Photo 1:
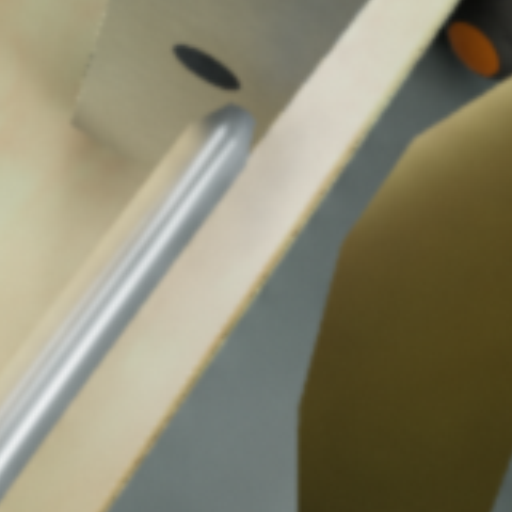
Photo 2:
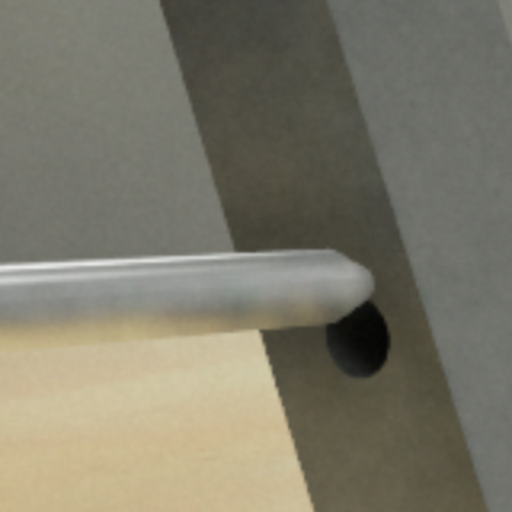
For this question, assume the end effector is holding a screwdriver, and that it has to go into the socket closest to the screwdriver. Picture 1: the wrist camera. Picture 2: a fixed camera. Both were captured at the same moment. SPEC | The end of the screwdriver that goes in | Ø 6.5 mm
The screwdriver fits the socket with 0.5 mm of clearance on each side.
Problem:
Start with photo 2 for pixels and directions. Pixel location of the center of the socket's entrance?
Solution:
[357, 337]

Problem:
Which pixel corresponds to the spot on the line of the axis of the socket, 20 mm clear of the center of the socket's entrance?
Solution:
[196, 369]

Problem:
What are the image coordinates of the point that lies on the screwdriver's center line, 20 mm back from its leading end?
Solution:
[177, 295]

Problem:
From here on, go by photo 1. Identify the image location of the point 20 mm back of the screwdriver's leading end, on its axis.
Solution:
[117, 278]

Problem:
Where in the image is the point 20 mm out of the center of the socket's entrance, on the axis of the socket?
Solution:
[96, 239]

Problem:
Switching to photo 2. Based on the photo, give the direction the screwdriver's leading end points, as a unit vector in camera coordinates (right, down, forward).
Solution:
[0.68, -0.03, 0.73]

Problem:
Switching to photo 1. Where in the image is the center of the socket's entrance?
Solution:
[206, 67]

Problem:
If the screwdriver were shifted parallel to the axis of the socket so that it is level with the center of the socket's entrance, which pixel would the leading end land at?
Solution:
[259, 85]

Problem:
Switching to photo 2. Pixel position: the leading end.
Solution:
[361, 284]

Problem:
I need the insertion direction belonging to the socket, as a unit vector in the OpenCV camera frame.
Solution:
[0.60, -0.09, 0.79]

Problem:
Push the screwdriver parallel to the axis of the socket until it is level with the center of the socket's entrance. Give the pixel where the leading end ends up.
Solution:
[385, 280]

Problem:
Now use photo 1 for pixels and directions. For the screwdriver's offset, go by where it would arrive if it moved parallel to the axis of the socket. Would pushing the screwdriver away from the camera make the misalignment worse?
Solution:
No

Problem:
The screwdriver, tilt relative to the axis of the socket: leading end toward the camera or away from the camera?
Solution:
away

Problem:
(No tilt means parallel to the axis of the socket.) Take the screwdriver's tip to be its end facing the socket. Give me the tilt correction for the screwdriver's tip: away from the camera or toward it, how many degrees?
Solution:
Toward the camera, 5°

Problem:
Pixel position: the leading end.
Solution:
[241, 114]

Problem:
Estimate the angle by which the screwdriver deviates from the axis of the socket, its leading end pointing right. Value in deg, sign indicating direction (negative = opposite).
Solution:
4

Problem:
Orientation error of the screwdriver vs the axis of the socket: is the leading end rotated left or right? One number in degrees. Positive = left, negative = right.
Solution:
-4
